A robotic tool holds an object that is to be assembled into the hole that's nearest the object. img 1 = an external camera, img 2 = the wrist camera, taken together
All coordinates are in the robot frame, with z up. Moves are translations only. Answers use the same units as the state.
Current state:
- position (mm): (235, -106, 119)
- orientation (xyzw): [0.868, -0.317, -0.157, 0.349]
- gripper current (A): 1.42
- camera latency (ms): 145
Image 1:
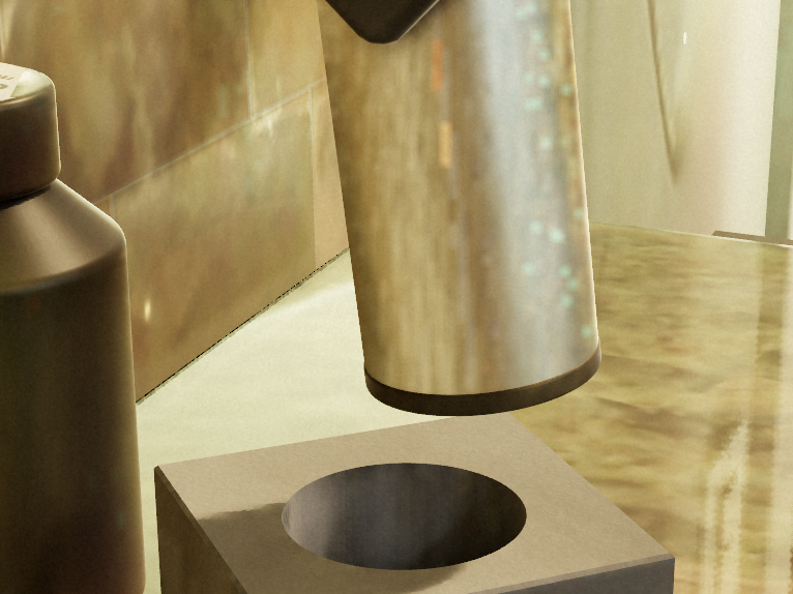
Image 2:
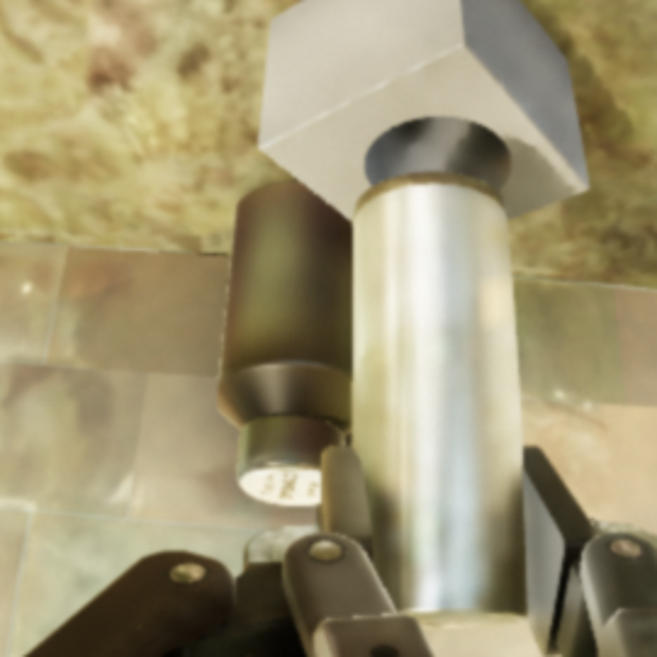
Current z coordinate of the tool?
119 mm
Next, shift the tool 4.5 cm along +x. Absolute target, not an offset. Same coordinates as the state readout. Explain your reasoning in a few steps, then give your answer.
Now at (235, -106, 119)
Move by (45, 0, 0)
x: 235 + 45 = 280
y: -106 + 0 = -106
z: 119 + 0 = 119
So: (280, -106, 119)
